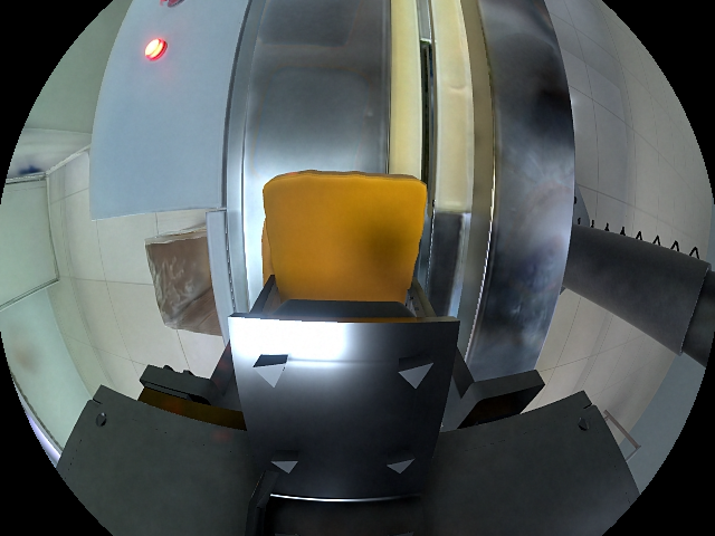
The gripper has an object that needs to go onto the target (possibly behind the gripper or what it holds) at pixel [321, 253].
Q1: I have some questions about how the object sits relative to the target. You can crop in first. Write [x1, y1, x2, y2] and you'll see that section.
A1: [190, 90, 530, 430]
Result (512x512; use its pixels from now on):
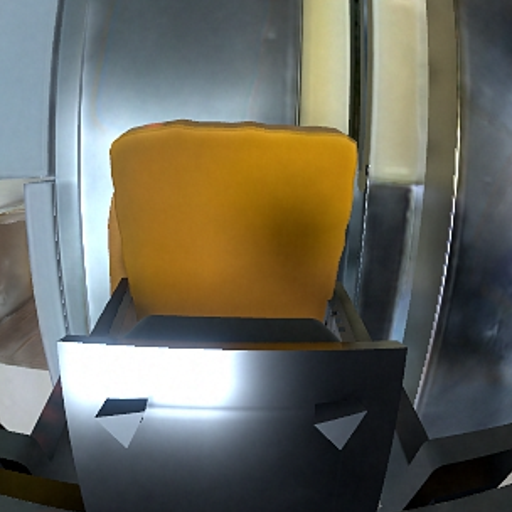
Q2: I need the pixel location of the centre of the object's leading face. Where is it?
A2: x=230, y=244
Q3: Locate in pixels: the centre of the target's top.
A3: x=198, y=246
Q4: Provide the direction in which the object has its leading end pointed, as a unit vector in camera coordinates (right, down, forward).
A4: [-0.04, -0.51, 0.86]
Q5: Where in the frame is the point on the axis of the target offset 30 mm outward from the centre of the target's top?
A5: x=188, y=267
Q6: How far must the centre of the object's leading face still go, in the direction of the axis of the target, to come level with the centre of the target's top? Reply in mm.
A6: Hard to tell from nearly end-on: roughly 8 to 23 mm. A side view would settle it.
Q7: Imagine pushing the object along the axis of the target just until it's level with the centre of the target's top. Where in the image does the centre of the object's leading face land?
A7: x=232, y=233
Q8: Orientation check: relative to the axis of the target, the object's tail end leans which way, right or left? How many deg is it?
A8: 0°
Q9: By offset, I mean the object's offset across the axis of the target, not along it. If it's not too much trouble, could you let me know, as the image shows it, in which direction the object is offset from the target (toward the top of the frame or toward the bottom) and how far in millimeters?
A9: Toward the top of the frame, 5 mm
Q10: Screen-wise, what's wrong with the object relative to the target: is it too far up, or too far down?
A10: It's too far up on the screen.
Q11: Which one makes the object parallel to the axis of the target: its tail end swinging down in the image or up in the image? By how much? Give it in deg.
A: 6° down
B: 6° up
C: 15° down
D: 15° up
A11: D
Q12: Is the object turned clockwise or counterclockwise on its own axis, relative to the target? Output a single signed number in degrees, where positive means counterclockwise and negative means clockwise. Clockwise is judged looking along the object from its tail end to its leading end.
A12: 1
